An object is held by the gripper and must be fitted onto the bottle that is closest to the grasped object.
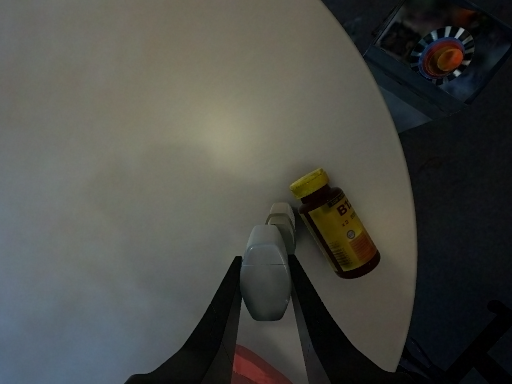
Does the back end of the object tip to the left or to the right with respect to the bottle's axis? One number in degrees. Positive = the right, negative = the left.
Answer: 4

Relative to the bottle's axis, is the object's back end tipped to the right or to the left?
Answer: right

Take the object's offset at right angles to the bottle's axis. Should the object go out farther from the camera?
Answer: No

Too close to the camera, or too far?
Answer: Too far.

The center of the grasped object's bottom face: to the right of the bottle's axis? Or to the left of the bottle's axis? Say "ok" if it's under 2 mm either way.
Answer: left

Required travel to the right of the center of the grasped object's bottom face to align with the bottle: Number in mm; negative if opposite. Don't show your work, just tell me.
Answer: 8

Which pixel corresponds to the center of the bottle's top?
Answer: (278, 249)

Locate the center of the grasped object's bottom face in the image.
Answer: (266, 254)

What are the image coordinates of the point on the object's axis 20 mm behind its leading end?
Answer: (266, 265)

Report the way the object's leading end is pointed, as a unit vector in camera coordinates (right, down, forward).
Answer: [0.05, -0.10, 0.99]

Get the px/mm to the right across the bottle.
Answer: 1.3

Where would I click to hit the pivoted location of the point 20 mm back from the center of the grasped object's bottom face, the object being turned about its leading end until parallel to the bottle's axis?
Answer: (263, 265)

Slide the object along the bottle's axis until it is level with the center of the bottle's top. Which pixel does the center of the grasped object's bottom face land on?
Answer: (266, 252)

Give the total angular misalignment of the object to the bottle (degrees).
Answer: 5
